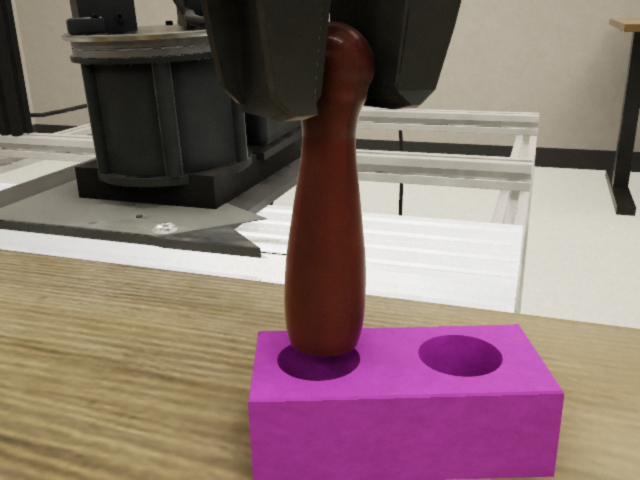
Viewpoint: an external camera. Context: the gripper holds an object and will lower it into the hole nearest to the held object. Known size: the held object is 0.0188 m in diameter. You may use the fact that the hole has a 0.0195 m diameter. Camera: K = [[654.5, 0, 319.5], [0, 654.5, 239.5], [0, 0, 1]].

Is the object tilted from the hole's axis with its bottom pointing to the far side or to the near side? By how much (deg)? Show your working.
If it were straight, the object would be seen about 61° from end-on
It's seen about 63° from end-on
Its top leans 63 - 61 = 2° to the far side, so its bottom points to the near side
Answer: near side, 2°

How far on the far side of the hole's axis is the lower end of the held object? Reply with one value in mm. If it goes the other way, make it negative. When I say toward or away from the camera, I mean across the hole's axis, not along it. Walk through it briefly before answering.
Bottom at (323, 341), hole at (318, 358)
Gap along the axis ≈ 2.6 mm
Pushed straight in, it lands at (323, 351)
Its miss has a component of 6.9 px to the far side
Scale that way ≈ 2.13 px/mm
Offset = 6.9 / 2.13 = 3.2 mm
Answer: +3.2

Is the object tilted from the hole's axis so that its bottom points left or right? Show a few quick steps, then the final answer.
Bottom at (323, 341)
50 mm back along its center line: (329, 130)
If it were straight, that would be at (319, 132)
The difference has a component of 9.6 px right
At about 4.7 px/mm, that's 9.6 / 4.7 = 2.0 mm
Its top leans asin(2.0 / 50) = 2° that way, so its bottom points left
Answer: left

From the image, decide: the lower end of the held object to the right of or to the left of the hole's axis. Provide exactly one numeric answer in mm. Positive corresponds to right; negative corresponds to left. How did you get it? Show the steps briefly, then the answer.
Bottom at (323, 341), hole at (318, 358)
Gap along the axis ≈ 2.6 mm
Pushed straight in, it lands at (323, 351)
Its miss has a component of 5.3 px right
Scale that way ≈ 4.23 px/mm
Offset = 5.3 / 4.23 = 1.3 mm
Answer: +1.3

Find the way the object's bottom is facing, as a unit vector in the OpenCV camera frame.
[-0.02, 0.95, 0.30]

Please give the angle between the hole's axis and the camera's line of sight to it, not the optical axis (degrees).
60°
